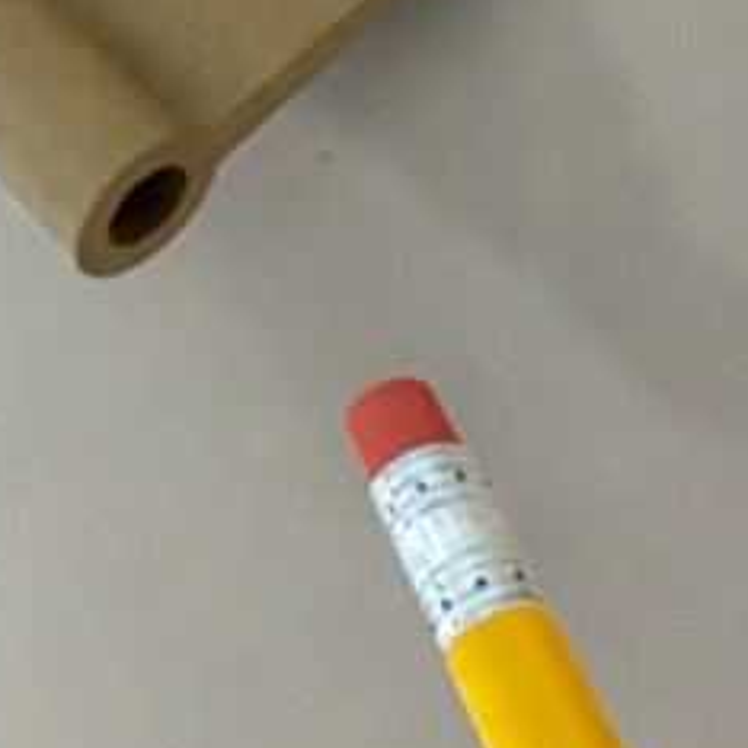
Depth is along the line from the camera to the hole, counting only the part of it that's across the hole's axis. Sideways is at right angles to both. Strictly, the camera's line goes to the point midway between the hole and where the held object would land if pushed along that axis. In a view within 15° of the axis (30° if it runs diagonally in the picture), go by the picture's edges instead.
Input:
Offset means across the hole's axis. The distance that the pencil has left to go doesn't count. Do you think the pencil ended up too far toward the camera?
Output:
Yes

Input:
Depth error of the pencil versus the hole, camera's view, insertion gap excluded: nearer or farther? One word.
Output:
nearer

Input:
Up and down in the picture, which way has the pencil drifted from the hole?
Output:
Up

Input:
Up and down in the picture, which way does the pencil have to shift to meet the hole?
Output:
Down

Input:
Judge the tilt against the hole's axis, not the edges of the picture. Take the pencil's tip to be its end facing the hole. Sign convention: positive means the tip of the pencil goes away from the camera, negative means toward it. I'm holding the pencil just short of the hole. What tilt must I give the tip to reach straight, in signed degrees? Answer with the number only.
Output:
-18

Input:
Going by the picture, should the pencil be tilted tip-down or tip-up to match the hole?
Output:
tip-down

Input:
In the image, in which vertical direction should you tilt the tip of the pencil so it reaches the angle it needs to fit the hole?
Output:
Down
